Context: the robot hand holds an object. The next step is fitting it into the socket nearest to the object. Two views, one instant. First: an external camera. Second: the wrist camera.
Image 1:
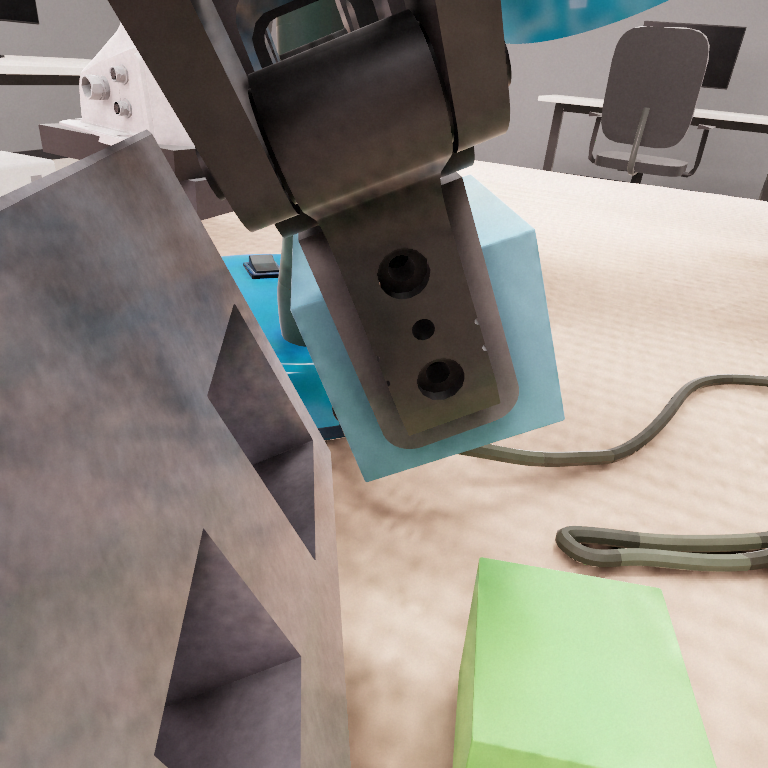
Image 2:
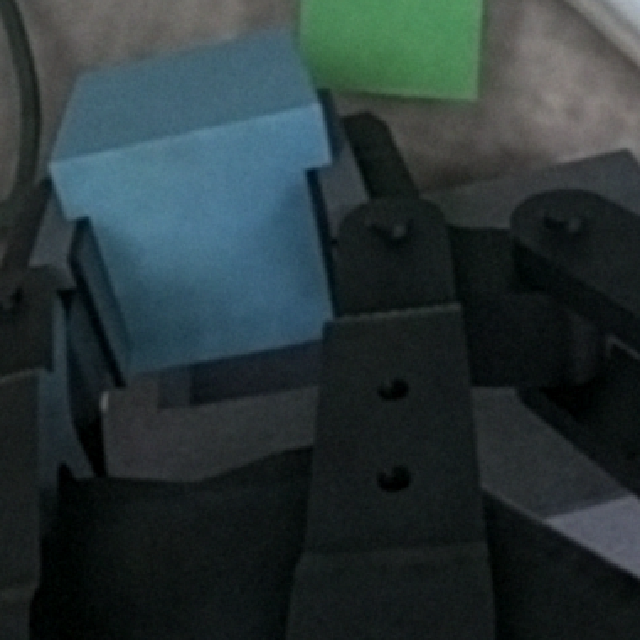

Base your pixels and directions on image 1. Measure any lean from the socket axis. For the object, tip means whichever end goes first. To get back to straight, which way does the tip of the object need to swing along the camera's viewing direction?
Away from the camera
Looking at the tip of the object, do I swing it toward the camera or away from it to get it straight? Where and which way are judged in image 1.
Away
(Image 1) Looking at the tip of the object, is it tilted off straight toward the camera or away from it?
Toward
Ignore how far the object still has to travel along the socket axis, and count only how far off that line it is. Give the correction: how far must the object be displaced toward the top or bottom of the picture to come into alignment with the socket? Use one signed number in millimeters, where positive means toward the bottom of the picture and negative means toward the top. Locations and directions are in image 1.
+8.1 mm
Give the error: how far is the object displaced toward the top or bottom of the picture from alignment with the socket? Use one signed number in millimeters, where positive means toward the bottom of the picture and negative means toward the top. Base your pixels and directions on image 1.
-8.1 mm
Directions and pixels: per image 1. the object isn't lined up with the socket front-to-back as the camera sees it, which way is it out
forward, toward the camera
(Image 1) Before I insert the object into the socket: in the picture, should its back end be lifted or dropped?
Lifted
